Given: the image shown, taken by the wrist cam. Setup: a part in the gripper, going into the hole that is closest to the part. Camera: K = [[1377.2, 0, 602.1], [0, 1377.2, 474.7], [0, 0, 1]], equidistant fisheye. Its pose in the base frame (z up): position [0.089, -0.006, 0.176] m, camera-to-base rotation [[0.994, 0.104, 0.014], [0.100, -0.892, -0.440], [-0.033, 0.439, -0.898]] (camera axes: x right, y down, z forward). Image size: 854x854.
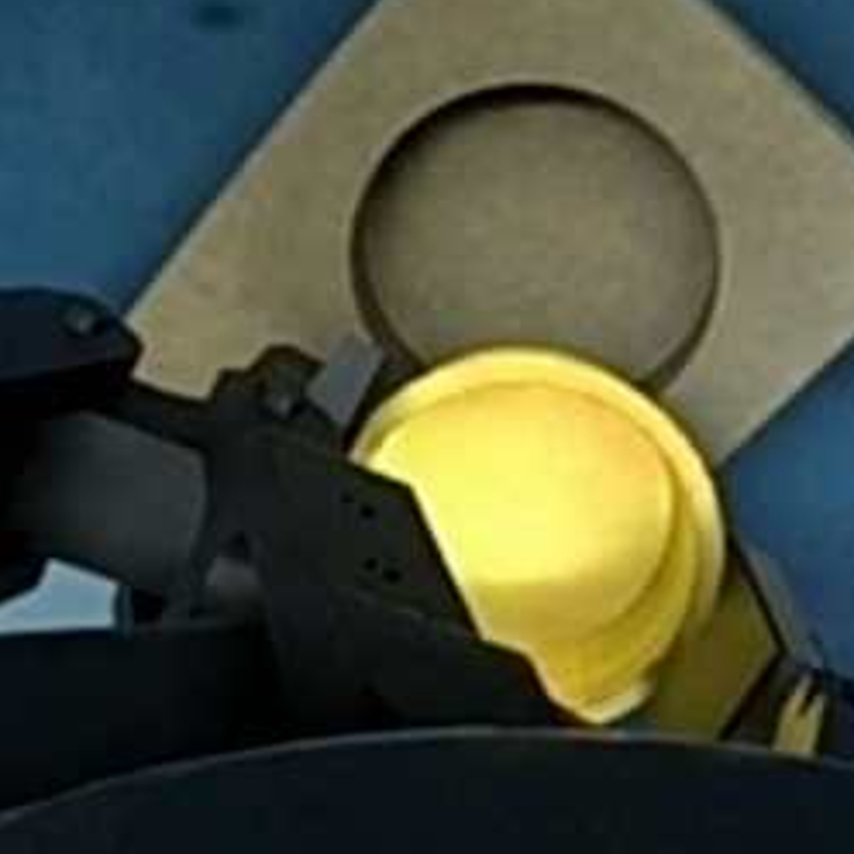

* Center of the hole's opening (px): [532, 267]
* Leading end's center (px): [520, 505]
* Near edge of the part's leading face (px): [554, 348]
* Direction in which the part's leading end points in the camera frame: [-0.04, -0.30, 0.95]
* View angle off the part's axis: 19.1°
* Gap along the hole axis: 8 mm
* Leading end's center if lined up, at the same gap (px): [527, 286]
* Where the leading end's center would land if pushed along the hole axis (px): [525, 478]
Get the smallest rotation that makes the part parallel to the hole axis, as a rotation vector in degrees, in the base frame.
[9, -4, 0]
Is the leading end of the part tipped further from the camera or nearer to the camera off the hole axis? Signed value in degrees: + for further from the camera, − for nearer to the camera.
+9.0
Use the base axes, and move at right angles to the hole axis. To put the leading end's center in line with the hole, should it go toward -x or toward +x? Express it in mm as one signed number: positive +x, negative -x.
-1
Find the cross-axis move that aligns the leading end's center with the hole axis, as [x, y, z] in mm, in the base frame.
[-1.4, 29.2, 0.0]
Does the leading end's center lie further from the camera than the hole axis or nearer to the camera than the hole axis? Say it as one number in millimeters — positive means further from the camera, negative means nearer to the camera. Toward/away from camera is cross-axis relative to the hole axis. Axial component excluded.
+29
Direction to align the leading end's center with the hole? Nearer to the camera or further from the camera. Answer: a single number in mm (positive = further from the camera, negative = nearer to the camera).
-29
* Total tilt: 9.4°
